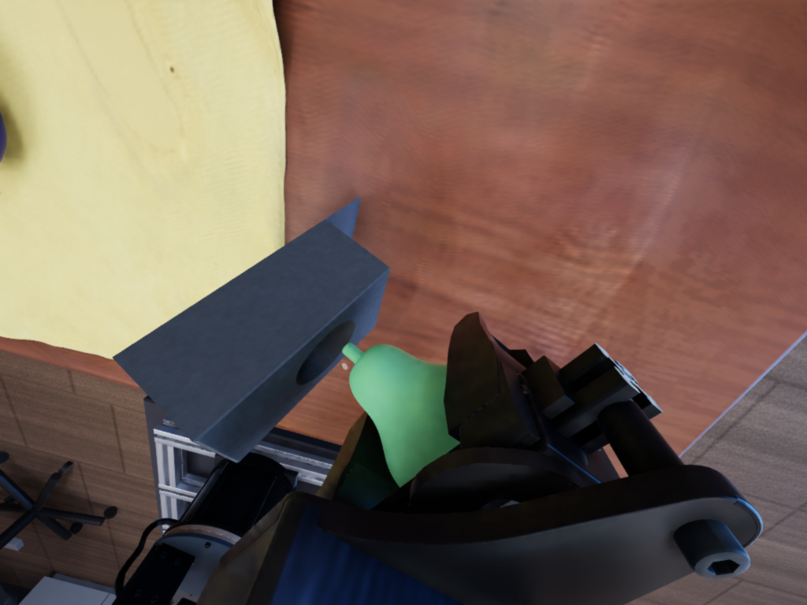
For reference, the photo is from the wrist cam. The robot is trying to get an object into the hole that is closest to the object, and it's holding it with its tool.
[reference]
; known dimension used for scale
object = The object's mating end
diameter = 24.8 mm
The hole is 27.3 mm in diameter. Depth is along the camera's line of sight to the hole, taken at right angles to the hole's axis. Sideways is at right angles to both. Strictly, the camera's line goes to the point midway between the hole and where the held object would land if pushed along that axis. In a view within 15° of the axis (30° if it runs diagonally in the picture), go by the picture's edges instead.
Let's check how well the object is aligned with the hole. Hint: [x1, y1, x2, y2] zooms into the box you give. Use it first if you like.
[250, 220, 480, 450]
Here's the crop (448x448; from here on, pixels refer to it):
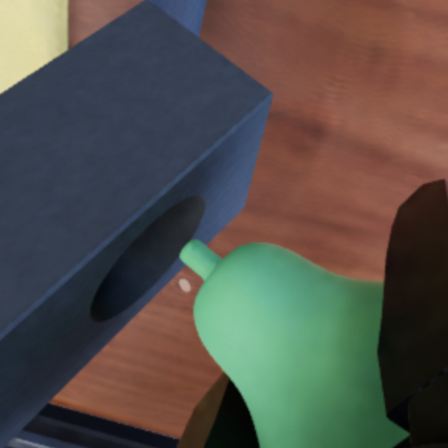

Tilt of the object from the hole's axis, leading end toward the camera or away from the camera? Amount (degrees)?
toward, 1°

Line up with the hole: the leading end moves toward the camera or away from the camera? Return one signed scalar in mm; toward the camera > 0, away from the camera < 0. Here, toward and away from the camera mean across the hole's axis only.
-3
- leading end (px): x=186, y=246
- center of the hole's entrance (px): x=151, y=258
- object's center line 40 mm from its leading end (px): x=377, y=407
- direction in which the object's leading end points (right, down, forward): [-0.78, -0.60, 0.19]
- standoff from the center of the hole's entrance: 4 mm
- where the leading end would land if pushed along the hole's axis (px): x=168, y=231
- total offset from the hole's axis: 6 mm
